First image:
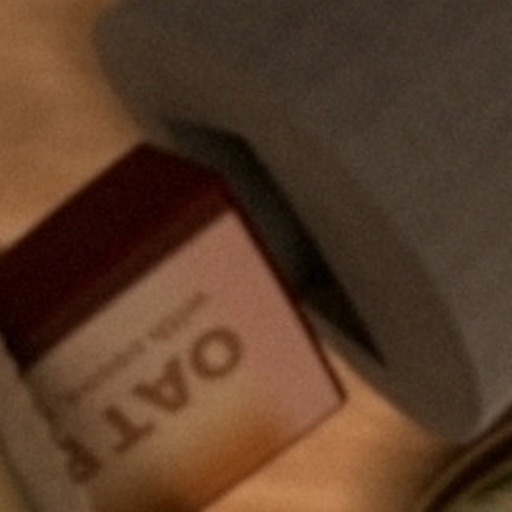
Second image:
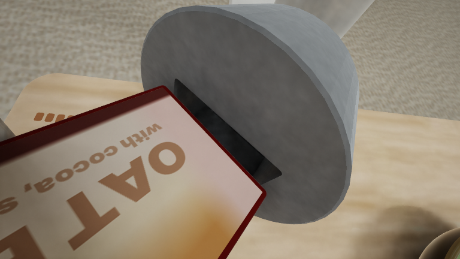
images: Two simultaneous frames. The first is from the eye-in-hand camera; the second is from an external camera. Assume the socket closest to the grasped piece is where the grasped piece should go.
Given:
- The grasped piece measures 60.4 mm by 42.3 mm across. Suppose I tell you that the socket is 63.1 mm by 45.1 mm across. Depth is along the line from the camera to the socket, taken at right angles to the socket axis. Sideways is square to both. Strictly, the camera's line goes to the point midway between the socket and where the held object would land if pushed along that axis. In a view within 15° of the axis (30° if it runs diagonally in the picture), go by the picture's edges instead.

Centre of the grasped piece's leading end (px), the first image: [250, 263]
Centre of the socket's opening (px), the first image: [275, 236]
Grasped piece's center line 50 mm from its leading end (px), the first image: [66, 405]
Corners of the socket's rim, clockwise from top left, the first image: [154, 114], [243, 134], [391, 372], [292, 296]
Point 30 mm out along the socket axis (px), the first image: [173, 327]
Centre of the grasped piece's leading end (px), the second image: [202, 153]
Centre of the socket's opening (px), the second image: [212, 145]
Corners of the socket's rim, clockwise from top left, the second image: [174, 76], [284, 174], [239, 194], [170, 129]
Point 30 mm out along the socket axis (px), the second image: [166, 188]
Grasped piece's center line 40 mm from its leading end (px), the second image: [114, 223]
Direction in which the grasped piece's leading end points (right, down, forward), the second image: [0.63, -0.49, 0.60]
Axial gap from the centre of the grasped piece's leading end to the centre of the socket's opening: 0.0085 m
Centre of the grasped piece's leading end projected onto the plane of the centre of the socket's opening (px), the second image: [213, 143]
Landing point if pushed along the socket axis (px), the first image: [279, 238]
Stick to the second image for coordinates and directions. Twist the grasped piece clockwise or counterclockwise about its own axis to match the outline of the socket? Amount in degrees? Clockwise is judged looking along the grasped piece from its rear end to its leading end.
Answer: 0°
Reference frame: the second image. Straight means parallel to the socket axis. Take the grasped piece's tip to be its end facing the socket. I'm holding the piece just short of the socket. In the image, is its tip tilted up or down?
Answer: Down
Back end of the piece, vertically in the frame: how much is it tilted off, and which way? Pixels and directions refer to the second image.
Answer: 4°, up
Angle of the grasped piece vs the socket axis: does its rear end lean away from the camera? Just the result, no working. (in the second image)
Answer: Yes
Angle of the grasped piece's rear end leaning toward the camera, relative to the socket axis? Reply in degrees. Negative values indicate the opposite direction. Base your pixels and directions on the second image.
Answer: -2
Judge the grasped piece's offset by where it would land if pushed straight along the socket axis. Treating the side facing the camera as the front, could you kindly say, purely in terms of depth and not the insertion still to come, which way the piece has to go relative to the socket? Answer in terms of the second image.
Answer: Toward the back
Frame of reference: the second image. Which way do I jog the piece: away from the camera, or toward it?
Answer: away
